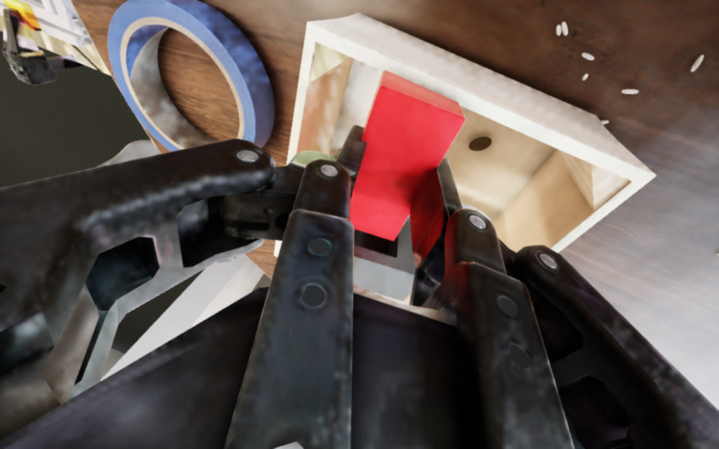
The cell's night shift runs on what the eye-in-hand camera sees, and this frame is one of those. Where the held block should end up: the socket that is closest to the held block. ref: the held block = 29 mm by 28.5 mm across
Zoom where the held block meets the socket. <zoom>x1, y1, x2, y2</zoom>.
<zoom>280, 80, 520, 320</zoom>
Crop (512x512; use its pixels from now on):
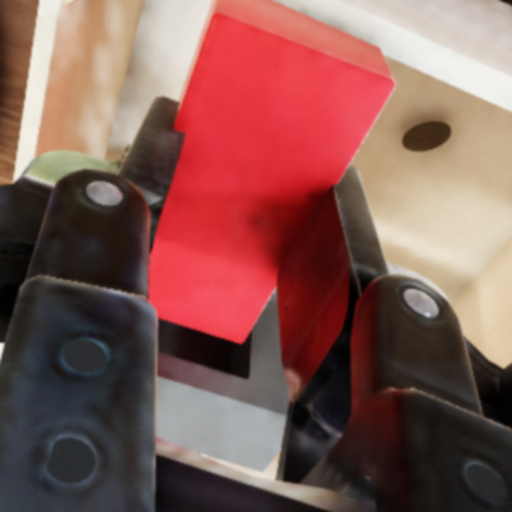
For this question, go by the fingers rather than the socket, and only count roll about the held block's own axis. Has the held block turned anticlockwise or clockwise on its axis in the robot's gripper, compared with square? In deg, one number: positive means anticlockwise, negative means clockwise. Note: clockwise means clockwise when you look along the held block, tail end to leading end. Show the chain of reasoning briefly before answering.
Across its leading end, its midline runs from [124, 263] to [244, 302]
Square in the fingers, that would run from [124, 262] to [244, 303]
So it's rolled about 1° anticlockwise
So: 1
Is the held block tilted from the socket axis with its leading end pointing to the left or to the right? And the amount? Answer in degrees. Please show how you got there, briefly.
Leading end at [185, 283]
50 mm back along its center line: [278, 74]
If it were straight, that would be at [274, 73]
The difference has a component of 4.4 px to the right
At about 5.85 px/mm, that's 4.4 / 5.85 = 0.8 mm
Its tail end leans asin(0.8 / 50) = 1° that way, so its leading end points to the left
So: 1° left
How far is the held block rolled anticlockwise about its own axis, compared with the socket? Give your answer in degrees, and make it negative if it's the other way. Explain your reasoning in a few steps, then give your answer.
Across its leading end, its midline runs from [124, 263] to [244, 302]
Matched to the socket, that would run from [124, 262] to [244, 303]
So it's rolled about 1° anticlockwise
So: 1
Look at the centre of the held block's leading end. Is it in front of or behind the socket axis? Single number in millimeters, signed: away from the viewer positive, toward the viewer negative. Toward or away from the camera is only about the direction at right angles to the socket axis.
3.8
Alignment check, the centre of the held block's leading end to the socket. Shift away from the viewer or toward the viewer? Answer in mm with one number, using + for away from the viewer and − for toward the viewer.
-3.8
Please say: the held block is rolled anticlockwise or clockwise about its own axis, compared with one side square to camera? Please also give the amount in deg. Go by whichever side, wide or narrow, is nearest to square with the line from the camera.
10° anticlockwise
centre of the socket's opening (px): [188, 310]
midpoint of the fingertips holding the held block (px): [238, 174]
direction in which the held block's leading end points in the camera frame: [-0.30, 0.68, 0.66]
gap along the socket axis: 3.8 mm
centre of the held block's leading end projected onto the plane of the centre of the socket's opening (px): [180, 294]
